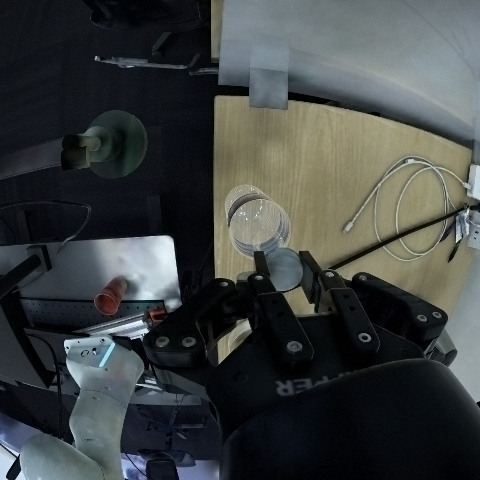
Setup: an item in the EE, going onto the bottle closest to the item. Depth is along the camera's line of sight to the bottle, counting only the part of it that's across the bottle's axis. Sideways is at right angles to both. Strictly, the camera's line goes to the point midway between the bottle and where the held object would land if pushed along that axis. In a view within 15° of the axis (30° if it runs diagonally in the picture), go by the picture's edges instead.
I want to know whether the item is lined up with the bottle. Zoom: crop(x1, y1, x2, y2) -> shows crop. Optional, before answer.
crop(230, 210, 330, 310)
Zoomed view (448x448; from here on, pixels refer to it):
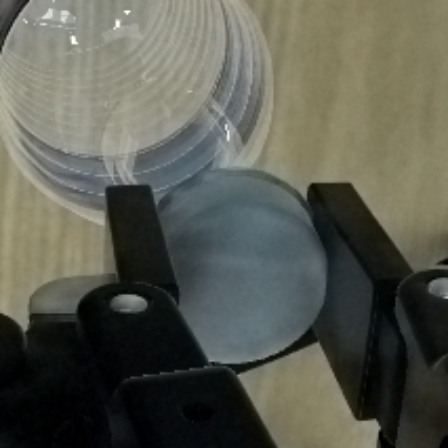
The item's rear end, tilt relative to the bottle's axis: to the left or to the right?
left
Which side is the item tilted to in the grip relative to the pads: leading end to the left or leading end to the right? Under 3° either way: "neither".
neither
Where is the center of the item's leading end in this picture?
(229,252)
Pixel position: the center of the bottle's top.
(180,167)
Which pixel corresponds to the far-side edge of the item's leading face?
(267,321)
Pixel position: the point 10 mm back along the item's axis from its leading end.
(239,282)
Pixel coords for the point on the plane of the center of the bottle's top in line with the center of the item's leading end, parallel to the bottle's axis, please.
(181,169)
